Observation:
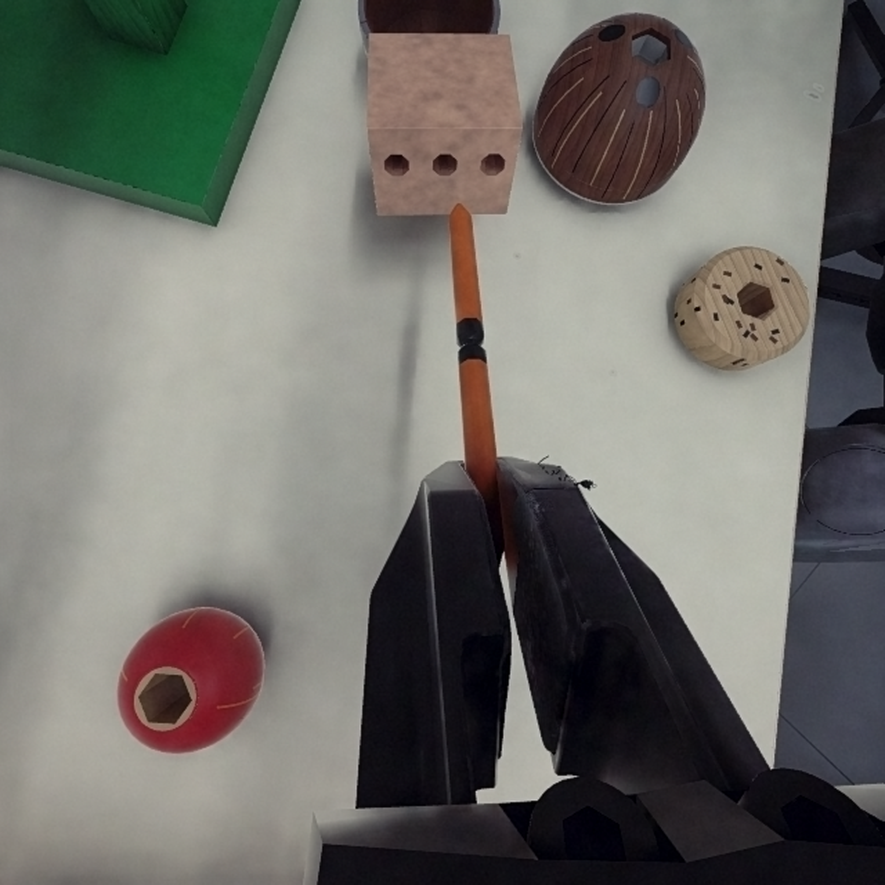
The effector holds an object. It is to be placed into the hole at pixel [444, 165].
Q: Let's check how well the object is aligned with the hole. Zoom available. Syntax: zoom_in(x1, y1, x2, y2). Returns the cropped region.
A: zoom_in(340, 70, 570, 300)
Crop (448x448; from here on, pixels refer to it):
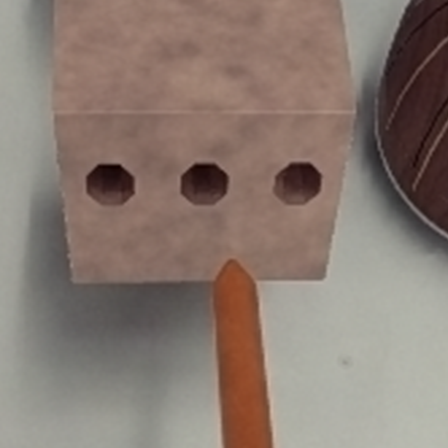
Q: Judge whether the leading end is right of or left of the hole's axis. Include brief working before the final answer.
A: Leading end at [232, 266], hole at [204, 184]
Gap along the axis ≈ 23.9 mm
Pushed straight in, it lands at [224, 154]
Its miss has a component of 21.7 px right
Scale that way ≈ 6.13 px/mm
Offset = 21.7 / 6.13 = 3.5 mm
Final answer: right
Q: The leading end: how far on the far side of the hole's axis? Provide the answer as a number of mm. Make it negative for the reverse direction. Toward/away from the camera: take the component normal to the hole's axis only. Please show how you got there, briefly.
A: Leading end at [232, 266], hole at [204, 184]
Gap along the axis ≈ 23.9 mm
Pushed straight in, it lands at [224, 154]
Its miss has a component of 28.0 px toward the camera
Scale that way ≈ 5.49 px/mm
Offset = 28.0 / 5.49 = 5.1 mm
Final answer: -5.1
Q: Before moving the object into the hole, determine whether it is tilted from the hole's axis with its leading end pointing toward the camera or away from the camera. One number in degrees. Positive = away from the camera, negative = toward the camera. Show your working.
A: Leading end at [232, 266]
30 mm back along its center line: [243, 401]
If it were straight, that would be at [243, 428]
The difference has a component of 24.2 px toward the camera
At about 4.79 px/mm, that's 24.2 / 4.79 = 5.1 mm
Its tail end leans asin(5.1 / 30) = 10° that way, so its leading end points away from the camera
Final answer: 10
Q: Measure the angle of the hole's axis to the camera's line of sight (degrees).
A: 39°
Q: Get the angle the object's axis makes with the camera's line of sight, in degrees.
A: 34°
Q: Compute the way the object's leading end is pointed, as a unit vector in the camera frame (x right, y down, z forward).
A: [-0.03, -0.85, 0.52]
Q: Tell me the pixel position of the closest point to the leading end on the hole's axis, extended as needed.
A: [210, 294]
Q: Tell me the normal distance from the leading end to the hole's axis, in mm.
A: 6.2 mm
